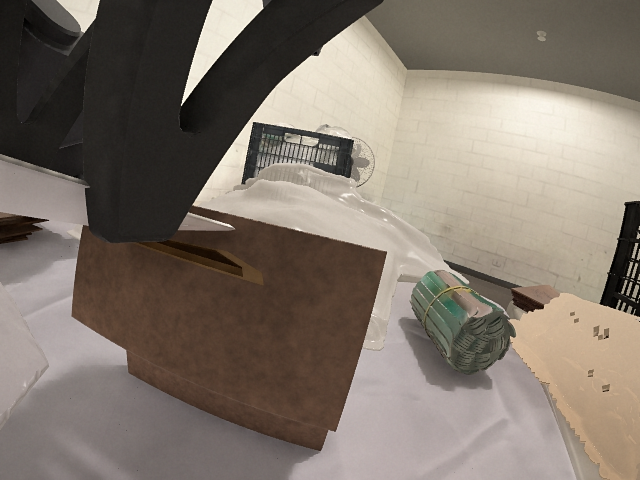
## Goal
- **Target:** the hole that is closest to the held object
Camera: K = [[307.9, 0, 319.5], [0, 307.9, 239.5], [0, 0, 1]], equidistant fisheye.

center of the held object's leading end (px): (171, 228)
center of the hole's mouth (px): (172, 246)
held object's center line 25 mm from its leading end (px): (108, 217)
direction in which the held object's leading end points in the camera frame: [0.10, 0.07, 0.99]
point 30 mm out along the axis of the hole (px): (94, 240)
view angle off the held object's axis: 34.1°
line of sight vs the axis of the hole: 35.0°
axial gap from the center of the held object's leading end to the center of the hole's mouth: 3.1 mm
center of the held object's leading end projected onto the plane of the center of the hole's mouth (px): (177, 229)
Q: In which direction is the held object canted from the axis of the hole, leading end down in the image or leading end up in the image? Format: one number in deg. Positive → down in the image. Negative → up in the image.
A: 0.6
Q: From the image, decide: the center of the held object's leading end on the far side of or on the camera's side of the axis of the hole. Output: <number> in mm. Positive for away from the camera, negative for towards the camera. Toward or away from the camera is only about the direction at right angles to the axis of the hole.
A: -1.3
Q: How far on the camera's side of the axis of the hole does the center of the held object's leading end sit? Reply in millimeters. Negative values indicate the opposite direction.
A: 1.3
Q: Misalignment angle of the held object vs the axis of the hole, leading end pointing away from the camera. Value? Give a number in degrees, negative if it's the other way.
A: 1.4
